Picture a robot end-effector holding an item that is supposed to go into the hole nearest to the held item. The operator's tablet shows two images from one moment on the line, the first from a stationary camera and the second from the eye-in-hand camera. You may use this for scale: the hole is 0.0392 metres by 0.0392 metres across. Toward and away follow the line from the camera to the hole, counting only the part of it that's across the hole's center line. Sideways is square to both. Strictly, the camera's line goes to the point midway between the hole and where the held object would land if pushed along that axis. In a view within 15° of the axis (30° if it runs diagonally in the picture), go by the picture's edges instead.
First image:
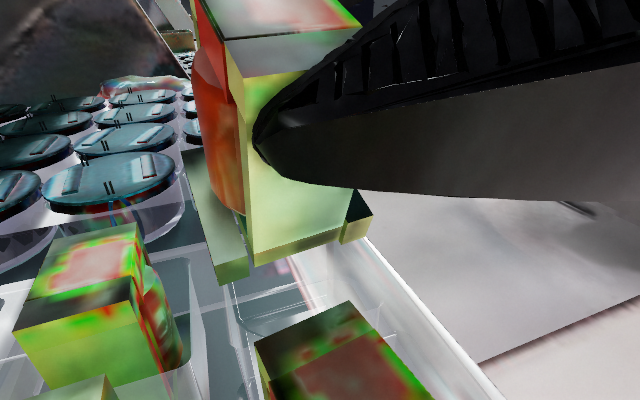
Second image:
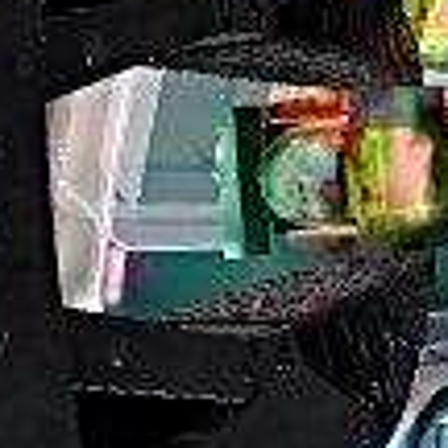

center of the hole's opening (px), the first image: x=292, y=273
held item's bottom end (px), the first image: x=273, y=217
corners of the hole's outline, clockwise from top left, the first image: x=216, y=249, x=332, y=224, x=388, y=303, x=230, y=351
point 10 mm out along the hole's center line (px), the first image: x=290, y=246
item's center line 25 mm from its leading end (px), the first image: x=274, y=146
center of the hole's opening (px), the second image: x=221, y=147
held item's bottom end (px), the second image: x=274, y=177
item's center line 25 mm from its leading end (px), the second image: x=333, y=173
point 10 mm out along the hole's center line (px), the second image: x=239, y=162
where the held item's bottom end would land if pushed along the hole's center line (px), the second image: x=235, y=146
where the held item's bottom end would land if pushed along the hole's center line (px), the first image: x=280, y=278
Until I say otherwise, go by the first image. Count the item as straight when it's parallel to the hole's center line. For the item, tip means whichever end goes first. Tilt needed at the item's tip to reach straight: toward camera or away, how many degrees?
Toward, 23°
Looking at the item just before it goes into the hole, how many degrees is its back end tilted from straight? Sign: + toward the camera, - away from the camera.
+23°
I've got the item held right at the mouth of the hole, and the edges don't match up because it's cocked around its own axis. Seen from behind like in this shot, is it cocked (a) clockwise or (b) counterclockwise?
b
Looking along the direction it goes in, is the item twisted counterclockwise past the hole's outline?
Yes.
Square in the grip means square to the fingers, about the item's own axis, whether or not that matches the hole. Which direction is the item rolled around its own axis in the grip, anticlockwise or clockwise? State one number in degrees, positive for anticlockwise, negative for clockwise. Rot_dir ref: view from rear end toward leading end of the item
0
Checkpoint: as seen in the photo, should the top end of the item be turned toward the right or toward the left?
left
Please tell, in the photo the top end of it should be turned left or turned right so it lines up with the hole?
left
